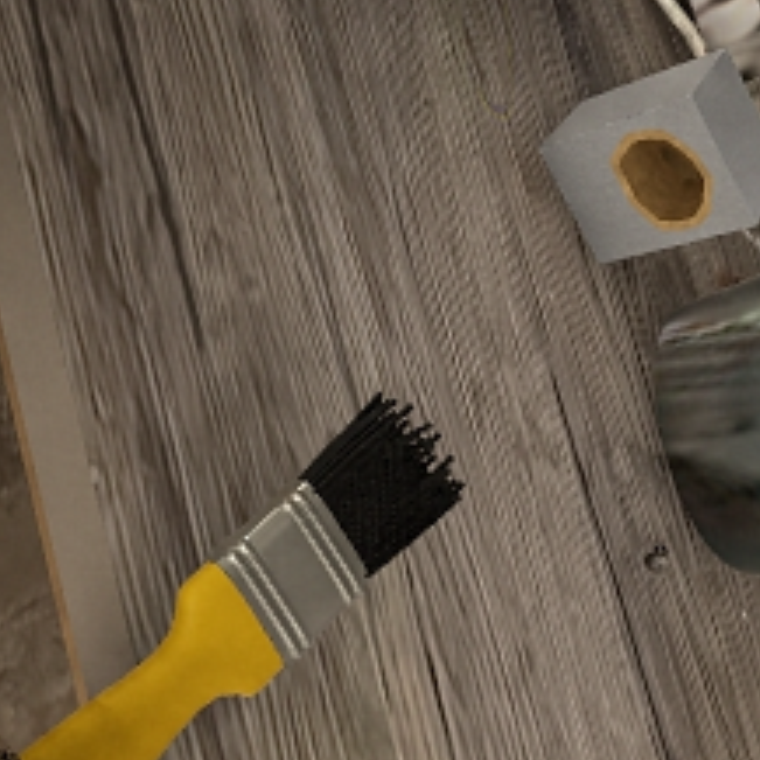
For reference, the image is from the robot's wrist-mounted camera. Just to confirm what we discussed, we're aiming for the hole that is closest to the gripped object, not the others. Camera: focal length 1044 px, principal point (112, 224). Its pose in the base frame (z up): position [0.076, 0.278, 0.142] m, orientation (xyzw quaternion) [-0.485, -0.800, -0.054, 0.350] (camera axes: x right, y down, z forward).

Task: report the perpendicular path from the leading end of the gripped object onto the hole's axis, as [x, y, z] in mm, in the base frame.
[7.4, 12.5, -1.2]
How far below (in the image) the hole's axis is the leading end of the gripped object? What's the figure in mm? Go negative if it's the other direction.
-12.1
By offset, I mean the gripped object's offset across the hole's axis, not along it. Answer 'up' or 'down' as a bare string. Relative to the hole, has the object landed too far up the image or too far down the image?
up
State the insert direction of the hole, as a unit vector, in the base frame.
[-0.86, 0.51, 0.00]
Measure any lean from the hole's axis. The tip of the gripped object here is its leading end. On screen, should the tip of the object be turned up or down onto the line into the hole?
down
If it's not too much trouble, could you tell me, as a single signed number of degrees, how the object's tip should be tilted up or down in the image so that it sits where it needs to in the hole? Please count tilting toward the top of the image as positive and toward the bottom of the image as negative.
-10°
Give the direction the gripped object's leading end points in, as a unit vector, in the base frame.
[-0.84, 0.47, 0.26]
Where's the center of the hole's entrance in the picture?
(664, 179)
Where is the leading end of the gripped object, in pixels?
(422, 442)
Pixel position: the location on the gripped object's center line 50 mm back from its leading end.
(269, 591)
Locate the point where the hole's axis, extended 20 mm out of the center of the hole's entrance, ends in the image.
(646, 204)
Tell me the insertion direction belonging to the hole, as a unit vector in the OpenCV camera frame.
[0.62, -0.43, 0.65]
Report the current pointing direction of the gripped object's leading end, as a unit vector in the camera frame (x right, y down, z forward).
[0.74, -0.51, 0.44]
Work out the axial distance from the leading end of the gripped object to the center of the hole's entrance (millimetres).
176.0 mm
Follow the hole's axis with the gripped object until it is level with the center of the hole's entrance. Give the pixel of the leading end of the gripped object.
(648, 140)
